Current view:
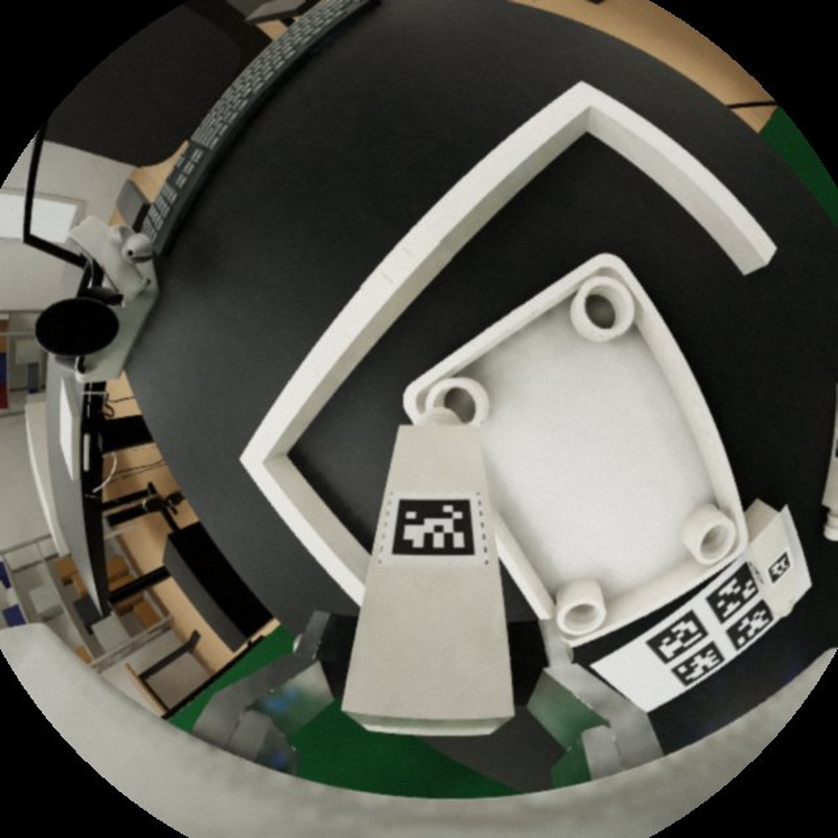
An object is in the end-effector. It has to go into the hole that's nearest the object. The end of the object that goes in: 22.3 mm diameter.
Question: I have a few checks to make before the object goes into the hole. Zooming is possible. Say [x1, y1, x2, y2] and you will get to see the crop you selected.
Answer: [270, 330, 520, 580]
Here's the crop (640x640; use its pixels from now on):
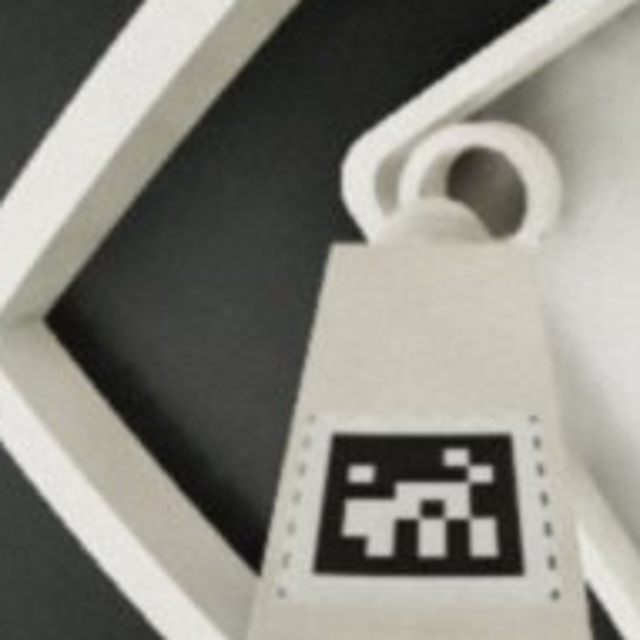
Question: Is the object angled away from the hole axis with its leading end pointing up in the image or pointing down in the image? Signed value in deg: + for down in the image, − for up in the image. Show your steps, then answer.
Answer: Leading end at [433, 243]
50 mm back along its center line: [429, 427]
If it were straight, that would be at [331, 299]
The difference has a component of 130.5 px down in the image
At about 7.2 px/mm, that's 130.5 / 7.2 = 18.1 mm
Its back end leans asin(18.1 / 50) = 21° that way, so its leading end points up in the image
Final answer: -21
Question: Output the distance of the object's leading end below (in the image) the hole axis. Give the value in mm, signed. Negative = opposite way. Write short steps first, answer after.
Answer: Leading end at [433, 243], hole at [472, 201]
Gap along the axis ≈ 25.3 mm
Pushed straight in, it lands at [464, 225]
Its miss has a component of 24.1 px down in the image
Scale that way ≈ 4.66 px/mm
Offset = 24.1 / 4.66 = 5.2 mm
Final answer: 5.2
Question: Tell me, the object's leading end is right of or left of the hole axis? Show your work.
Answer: Leading end at [433, 243], hole at [472, 201]
Gap along the axis ≈ 25.3 mm
Pushed straight in, it lands at [464, 225]
Its miss has a component of 7.9 px left
Scale that way ≈ 4.57 px/mm
Offset = 7.9 / 4.57 = 1.7 mm
Final answer: Left
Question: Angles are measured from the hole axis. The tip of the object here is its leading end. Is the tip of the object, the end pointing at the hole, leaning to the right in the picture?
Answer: No
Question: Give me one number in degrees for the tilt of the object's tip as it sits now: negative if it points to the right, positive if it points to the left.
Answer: +14°
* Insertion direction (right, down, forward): [0.32, -0.13, 0.94]
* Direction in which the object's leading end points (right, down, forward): [0.06, -0.48, 0.87]
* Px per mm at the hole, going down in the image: 4.7
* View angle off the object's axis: 30°
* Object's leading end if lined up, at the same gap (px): [442, 215]
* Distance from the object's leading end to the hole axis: 5.5 mm
